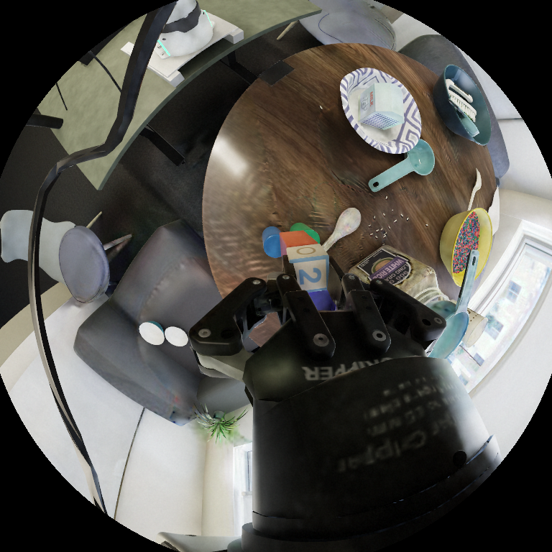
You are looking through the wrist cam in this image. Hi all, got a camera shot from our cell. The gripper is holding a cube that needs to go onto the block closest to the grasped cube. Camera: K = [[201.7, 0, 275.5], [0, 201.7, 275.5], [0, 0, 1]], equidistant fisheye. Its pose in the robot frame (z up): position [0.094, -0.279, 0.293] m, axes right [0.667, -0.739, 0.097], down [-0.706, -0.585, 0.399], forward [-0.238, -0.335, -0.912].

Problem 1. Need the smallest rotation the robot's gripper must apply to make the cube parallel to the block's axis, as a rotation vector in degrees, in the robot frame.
[2, 4, 0]
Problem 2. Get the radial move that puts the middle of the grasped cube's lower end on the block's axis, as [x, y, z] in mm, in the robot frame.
[0.2, 0.2, 0.0]
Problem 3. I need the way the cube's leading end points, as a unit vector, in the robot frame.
[0.08, -0.03, -1.00]
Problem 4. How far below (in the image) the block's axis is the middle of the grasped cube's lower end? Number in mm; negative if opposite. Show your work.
Leading end at (304, 261), block at (303, 258)
Gap along the axis ≈ 5.4 mm
Pushed straight on, it lands at (303, 259)
Its miss has a component of 0.3 px down in the image
Scale that way ≈ 1.02 px/mm
Offset = 0.3 / 1.02 = 0.3 mm
=> 0.3
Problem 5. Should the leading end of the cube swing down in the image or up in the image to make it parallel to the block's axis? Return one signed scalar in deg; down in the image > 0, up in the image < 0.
2
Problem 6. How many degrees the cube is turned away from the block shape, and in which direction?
3° counterclockwise
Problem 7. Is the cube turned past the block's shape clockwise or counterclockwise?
counterclockwise
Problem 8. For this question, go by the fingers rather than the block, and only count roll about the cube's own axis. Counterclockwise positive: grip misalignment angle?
+9°
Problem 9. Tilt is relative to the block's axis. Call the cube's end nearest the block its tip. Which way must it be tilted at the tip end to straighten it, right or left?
left
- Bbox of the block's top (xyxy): [286, 242, 318, 275]
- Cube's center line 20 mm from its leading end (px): (308, 270)
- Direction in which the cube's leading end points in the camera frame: [-0.02, -0.43, 0.90]
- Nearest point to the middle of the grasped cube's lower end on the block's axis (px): (304, 260)
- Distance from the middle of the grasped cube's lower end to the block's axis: 0.3 mm
